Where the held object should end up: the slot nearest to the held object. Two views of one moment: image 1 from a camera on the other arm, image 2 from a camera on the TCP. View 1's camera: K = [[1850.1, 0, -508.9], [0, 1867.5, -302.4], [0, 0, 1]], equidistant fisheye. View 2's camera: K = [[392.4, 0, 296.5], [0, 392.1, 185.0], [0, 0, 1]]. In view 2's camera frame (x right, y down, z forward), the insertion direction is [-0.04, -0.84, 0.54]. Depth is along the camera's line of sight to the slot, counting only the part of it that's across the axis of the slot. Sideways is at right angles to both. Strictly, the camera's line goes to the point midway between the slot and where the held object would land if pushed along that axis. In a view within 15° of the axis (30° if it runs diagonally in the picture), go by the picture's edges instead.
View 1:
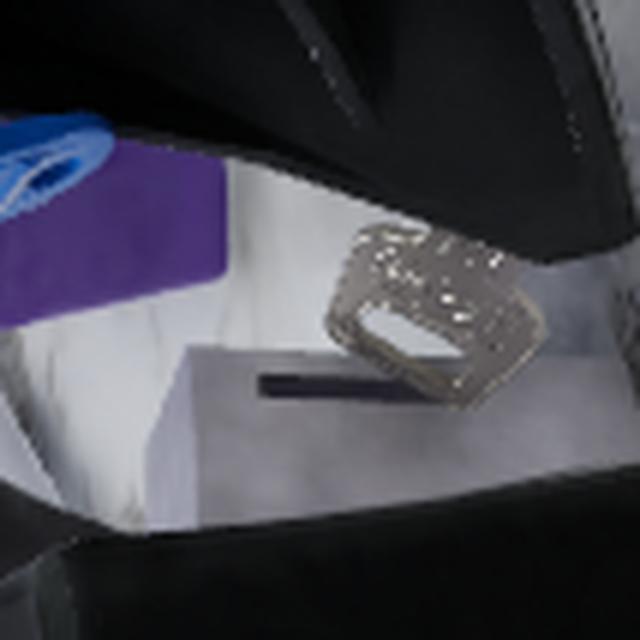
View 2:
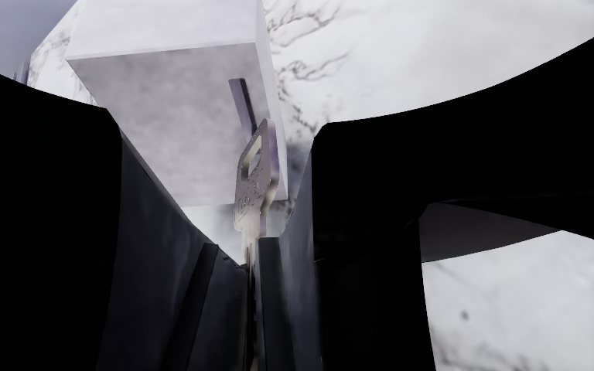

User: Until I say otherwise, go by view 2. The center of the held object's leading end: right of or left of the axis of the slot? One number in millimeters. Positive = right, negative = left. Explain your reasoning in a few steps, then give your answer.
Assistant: Leading end at (254, 138), slot at (248, 120)
Gap along the axis ≈ 2.5 mm
Pushed straight in, it lands at (254, 130)
Its miss has a component of 7.2 px right
Scale that way ≈ 4.2 px/mm
Offset = 7.2 / 4.2 = 1.7 mm
=> 1.7

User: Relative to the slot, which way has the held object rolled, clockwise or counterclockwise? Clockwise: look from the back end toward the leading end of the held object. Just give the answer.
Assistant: clockwise

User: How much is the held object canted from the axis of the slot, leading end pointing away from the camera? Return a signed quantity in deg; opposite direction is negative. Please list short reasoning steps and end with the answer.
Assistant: If it were straight, the held object would be seen about 51° from end-on
It's seen about 56° from end-on
Its back end leans 56 - 51 = 5° away from the camera, so its leading end points toward the camera
=> -5

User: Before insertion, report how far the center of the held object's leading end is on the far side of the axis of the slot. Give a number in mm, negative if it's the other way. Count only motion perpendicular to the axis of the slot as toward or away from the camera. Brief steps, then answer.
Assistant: View 2: leading end at (254, 138), slot at (248, 120)
View 1: leading end at (394, 371), slot at (360, 389)
Let g be the gap along the axis, d the offset away from view 2's camera, and s the offset to the right in view 2
s ≈ 1.7 mm
In view 2 it looks 4.2 mm out along the axis: 0.75 g + 0.67 d - 0.01 s = 4.2
In view 1 it looks 2.8 mm across the axis (right is positive): 0.96 d - 0.29 s = 2.8
Solving: g = 2.6 mm, d = 3.4 mm
=> 3.4

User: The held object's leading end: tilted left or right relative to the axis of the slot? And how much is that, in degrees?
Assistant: left, 1 degree

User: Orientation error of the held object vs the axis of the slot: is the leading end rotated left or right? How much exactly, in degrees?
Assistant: left, 1 degree

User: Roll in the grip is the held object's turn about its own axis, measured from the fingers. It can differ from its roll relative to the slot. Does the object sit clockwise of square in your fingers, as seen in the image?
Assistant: Yes

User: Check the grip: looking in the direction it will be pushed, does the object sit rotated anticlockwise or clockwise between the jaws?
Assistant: It sits rotated clockwise between the jaws.
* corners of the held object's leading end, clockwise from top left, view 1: (325, 324), (468, 406), (463, 418), (319, 335)
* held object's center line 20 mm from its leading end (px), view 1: (462, 269)
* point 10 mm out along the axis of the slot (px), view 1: (385, 340)
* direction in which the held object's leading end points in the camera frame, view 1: [-0.05, 0.81, 0.59]
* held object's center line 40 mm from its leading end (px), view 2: (252, 311)
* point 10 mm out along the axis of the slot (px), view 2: (246, 154)
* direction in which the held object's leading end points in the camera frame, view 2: [-0.04, -0.89, 0.45]
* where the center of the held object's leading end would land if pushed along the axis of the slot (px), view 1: (388, 383)
